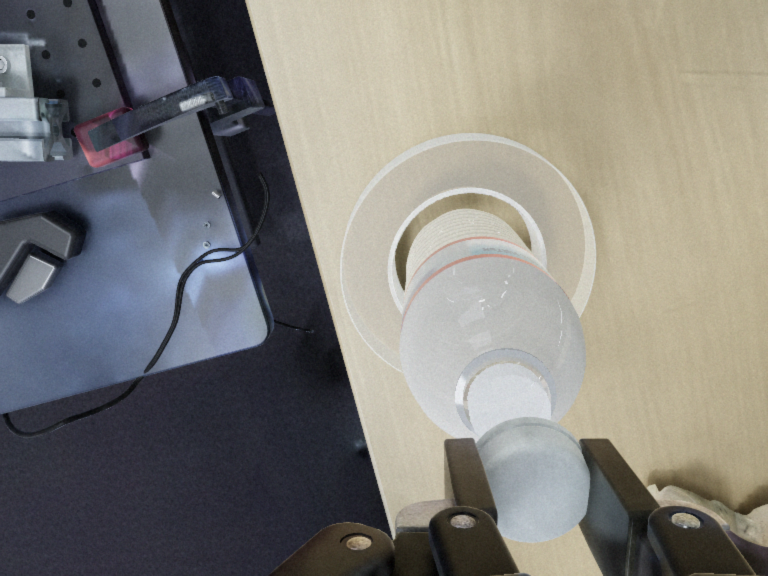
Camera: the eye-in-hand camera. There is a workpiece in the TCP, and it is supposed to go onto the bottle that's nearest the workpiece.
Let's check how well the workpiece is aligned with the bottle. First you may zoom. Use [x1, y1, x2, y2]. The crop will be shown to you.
[390, 346, 620, 576]
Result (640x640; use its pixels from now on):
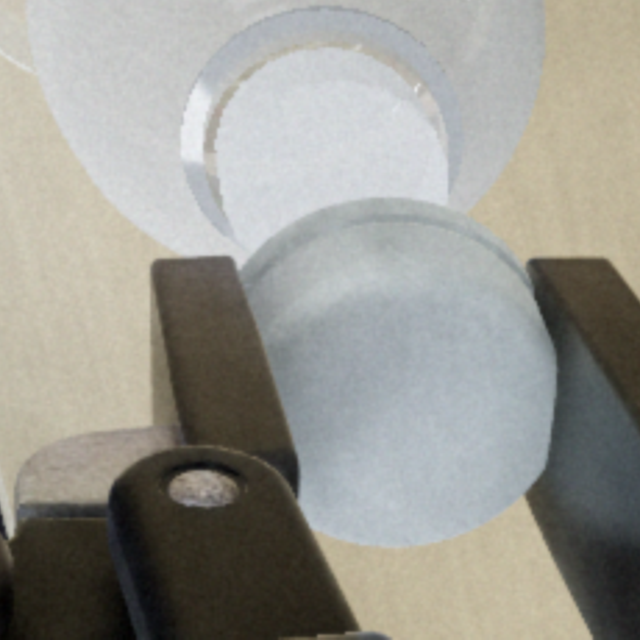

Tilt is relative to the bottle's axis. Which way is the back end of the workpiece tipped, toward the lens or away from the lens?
Away from the lens

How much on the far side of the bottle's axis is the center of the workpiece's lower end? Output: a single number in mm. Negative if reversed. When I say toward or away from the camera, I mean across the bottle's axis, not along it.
3.8

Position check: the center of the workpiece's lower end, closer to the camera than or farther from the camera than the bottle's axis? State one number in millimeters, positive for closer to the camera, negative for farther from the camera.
-3.8
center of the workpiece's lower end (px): (377, 337)
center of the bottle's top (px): (334, 187)
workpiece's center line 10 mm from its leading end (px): (398, 408)
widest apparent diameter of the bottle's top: 227 px
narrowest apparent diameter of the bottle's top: 207 px
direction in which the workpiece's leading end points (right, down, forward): [0.02, -0.33, 0.94]
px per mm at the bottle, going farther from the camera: 9.4

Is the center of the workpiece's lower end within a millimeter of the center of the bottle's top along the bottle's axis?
no
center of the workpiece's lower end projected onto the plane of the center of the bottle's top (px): (342, 222)
